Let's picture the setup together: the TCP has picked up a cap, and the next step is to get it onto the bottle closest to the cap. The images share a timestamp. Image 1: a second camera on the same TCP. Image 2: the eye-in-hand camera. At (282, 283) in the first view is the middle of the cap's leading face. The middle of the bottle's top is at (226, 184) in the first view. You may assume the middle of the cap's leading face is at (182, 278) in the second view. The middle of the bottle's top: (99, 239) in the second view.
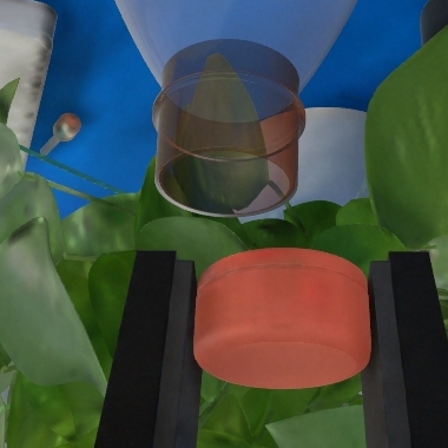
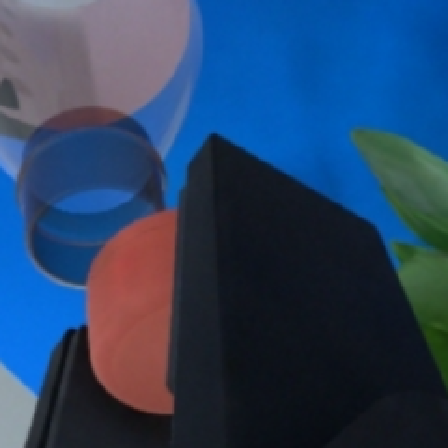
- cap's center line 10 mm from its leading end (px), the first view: (282, 338)
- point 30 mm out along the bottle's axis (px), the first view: (218, 348)
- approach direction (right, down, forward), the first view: [0.02, -0.87, 0.50]
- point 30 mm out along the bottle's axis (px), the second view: (117, 387)
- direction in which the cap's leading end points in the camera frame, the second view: [-0.16, -0.59, 0.79]
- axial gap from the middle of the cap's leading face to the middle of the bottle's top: 15.5 mm
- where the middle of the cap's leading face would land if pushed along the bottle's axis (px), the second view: (166, 212)
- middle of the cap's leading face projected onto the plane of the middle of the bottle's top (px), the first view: (283, 205)
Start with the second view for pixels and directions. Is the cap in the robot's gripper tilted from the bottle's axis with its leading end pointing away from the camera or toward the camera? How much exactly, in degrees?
away, 1°
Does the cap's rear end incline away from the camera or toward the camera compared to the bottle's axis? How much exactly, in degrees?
toward, 1°
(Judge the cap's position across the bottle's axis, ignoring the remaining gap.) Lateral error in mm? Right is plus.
12.1 mm
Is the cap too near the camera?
Yes
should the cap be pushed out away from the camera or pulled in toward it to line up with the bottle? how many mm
pushed out away from the camera, 3.4 mm
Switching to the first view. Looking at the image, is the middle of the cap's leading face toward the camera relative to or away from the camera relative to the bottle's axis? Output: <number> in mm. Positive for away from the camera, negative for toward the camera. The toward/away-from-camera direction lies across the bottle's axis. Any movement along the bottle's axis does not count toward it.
7.1
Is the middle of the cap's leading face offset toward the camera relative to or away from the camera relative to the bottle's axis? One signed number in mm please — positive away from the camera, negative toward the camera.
7.1
